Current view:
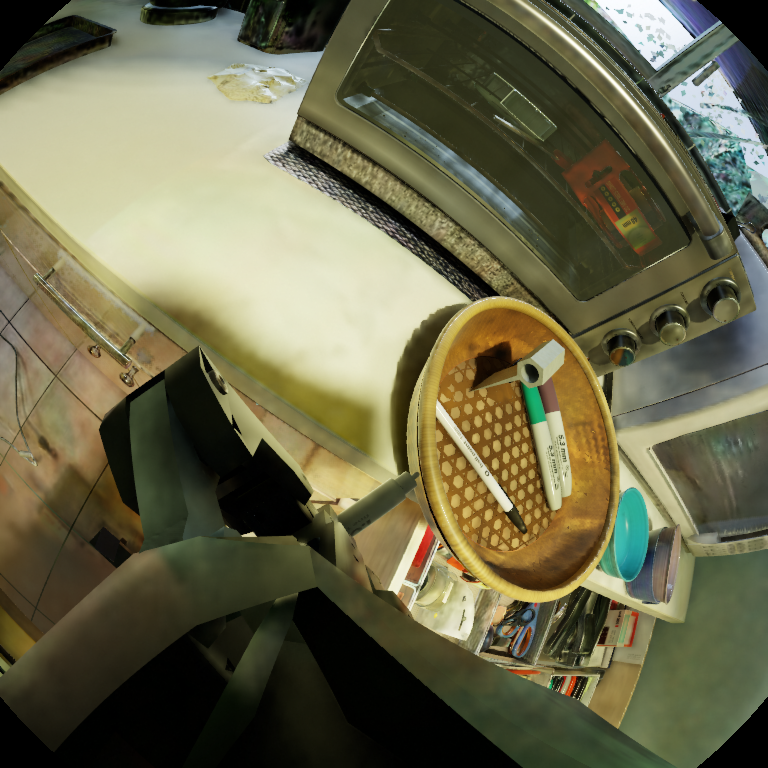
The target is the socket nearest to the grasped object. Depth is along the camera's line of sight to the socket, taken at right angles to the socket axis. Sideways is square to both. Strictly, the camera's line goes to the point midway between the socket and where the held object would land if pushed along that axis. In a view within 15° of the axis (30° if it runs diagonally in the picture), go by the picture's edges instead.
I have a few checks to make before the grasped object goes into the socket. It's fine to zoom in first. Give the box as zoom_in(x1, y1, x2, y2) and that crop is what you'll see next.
zoom_in(310, 290, 580, 560)
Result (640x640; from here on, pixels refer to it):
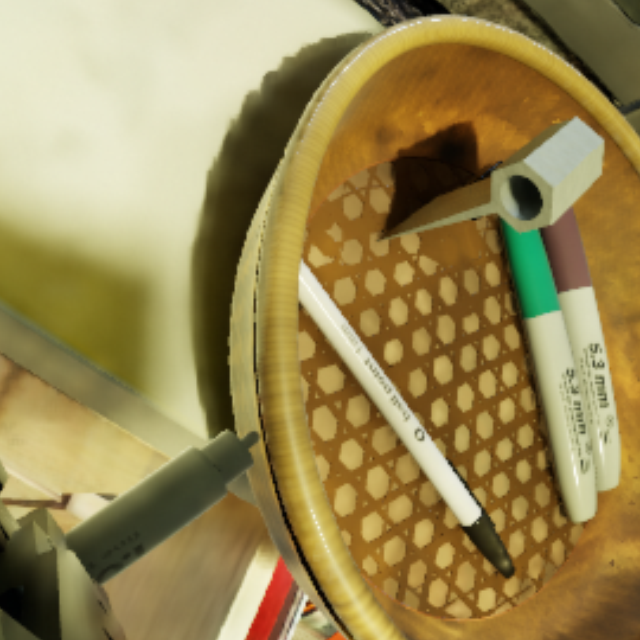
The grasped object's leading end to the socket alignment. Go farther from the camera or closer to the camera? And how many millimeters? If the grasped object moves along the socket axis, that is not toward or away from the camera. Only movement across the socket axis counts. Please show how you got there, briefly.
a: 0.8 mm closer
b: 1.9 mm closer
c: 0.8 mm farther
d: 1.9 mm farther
Leading end at (258, 433), socket at (521, 198)
Gap along the axis ≈ 120.3 mm
Pushed straight in, it lands at (532, 203)
Its miss has a component of 5.1 px closer to the camera
Scale that way ≈ 2.69 px/mm
Offset = 5.1 / 2.69 = 1.9 mm
Final answer: d
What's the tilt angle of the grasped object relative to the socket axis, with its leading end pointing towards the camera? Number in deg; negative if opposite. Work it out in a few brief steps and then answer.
If it were straight, the grasped object would be seen about 60° from end-on
It's seen about 69° from end-on
Its rear end leans 69 - 60 = 9° farther from the camera, so its leading end points closer to the camera
Final answer: +9
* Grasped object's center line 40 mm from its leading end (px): (95, 547)
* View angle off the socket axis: 36°
